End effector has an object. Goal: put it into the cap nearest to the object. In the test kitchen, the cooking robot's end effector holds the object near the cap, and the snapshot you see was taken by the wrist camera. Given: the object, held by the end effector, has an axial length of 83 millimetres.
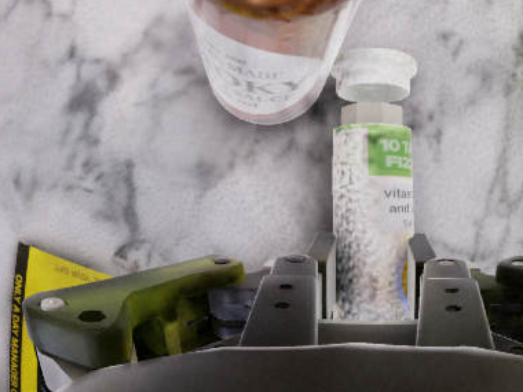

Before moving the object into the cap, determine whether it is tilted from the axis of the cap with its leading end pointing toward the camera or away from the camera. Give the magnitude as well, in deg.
Toward, 1 degree
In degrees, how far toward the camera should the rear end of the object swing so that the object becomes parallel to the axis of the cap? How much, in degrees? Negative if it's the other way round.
1
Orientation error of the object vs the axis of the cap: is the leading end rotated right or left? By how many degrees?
0 degrees
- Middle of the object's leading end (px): [372, 109]
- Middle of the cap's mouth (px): [373, 93]
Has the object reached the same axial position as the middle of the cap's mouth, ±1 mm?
No
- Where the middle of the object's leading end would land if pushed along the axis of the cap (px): [372, 91]
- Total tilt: 1 degree
